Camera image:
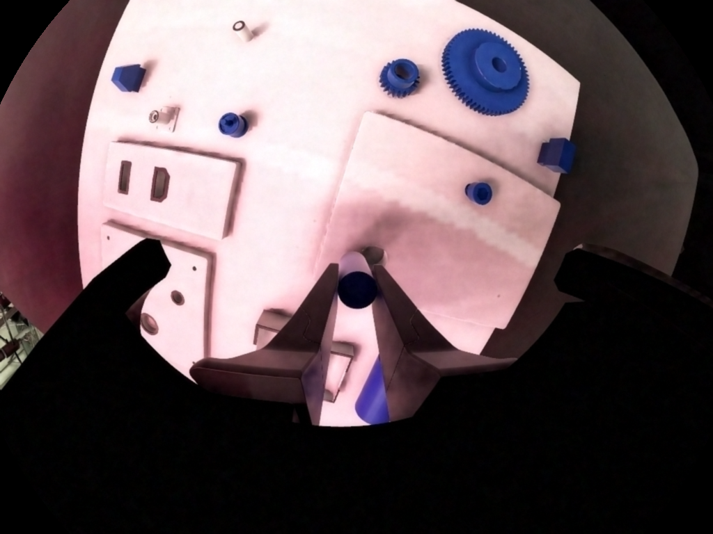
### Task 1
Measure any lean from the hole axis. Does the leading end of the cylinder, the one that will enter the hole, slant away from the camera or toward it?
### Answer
away
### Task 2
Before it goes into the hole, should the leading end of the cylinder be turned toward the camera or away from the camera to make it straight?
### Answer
toward
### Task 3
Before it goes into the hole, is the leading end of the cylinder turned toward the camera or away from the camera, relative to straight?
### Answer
away
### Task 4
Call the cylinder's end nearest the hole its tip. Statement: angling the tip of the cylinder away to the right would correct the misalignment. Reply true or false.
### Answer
true
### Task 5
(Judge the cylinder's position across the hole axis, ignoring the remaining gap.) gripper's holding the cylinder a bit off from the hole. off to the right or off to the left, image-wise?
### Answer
to the left
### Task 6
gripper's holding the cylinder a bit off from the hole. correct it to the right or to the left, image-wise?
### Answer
to the right
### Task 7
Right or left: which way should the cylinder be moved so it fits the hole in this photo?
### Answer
right
